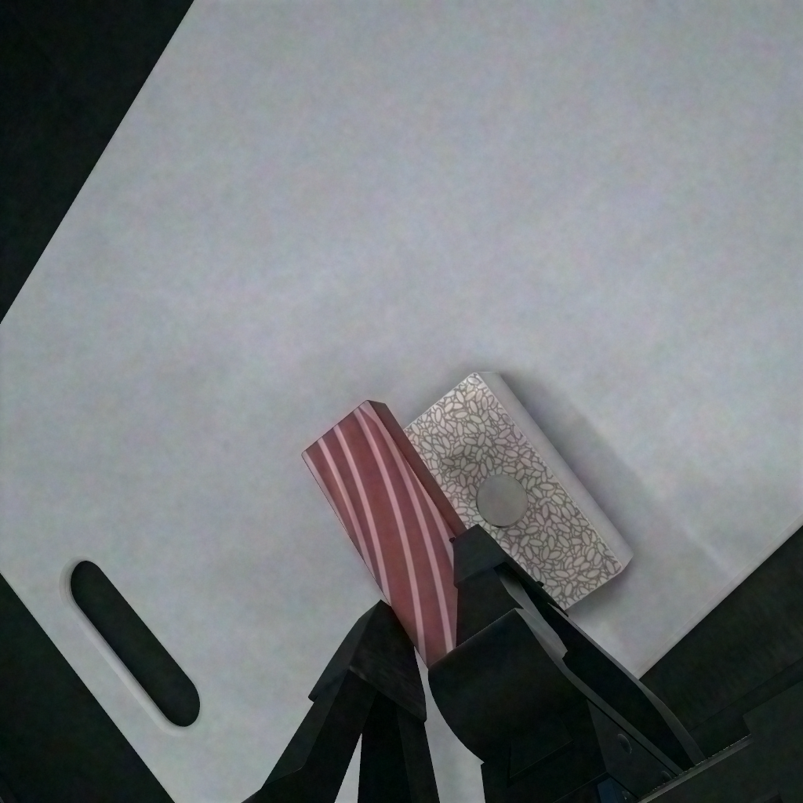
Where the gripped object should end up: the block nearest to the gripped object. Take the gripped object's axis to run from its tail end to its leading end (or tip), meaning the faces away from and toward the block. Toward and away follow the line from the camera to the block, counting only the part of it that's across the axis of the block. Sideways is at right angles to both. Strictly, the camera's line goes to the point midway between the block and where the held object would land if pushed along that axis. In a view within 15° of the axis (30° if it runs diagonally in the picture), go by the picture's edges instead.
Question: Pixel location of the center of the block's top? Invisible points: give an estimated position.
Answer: [500, 501]
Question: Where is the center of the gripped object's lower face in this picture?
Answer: [425, 546]
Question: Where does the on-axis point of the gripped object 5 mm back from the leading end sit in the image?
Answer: [416, 547]
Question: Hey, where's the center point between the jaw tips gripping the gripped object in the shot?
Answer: [434, 572]
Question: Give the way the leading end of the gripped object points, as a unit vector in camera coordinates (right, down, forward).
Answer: [0.45, 0.10, 0.89]
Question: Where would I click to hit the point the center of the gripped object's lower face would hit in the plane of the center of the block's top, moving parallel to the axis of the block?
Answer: [474, 520]
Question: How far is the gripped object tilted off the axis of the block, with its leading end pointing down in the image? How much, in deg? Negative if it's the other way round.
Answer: 9
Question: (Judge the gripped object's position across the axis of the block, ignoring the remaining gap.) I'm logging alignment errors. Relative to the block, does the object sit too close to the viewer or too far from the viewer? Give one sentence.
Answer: It sits too far from the viewer.
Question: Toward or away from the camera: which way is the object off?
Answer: Away from the camera
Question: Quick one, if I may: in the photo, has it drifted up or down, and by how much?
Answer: Down, 2 mm
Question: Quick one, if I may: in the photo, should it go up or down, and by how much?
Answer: Up, 2 mm
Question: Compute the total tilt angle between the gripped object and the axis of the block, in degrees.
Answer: 9
